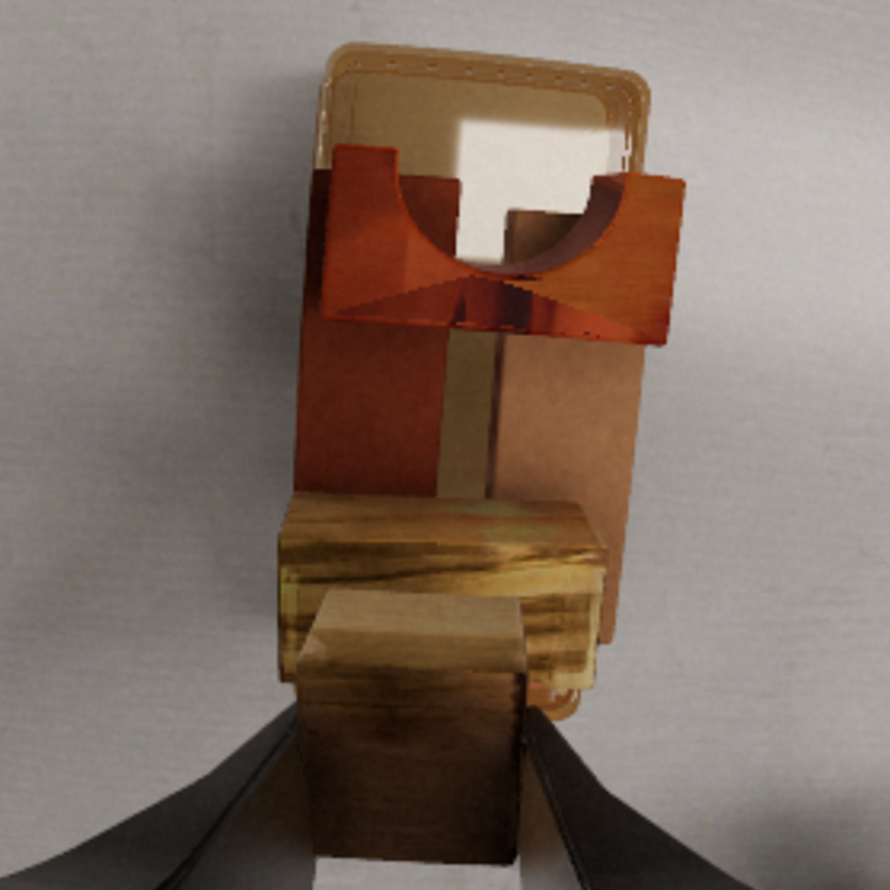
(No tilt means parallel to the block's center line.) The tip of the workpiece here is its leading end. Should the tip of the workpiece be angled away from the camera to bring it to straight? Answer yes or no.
no
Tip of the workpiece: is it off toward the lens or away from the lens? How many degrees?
Away from the lens, 3°
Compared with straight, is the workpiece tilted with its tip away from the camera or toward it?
It's tilted with its tip away from the camera.
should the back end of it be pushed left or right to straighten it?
right
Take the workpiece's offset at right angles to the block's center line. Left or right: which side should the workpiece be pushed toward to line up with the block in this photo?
right
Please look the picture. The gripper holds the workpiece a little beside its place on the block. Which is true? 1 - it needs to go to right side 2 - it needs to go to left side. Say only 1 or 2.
1
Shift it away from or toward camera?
Away
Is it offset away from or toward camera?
Toward
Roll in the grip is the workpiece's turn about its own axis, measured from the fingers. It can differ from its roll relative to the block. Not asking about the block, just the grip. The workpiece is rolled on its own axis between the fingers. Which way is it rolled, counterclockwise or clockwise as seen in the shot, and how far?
Clockwise, 2°
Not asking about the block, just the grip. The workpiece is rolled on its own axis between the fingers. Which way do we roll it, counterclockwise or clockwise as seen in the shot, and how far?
Counterclockwise, 2°
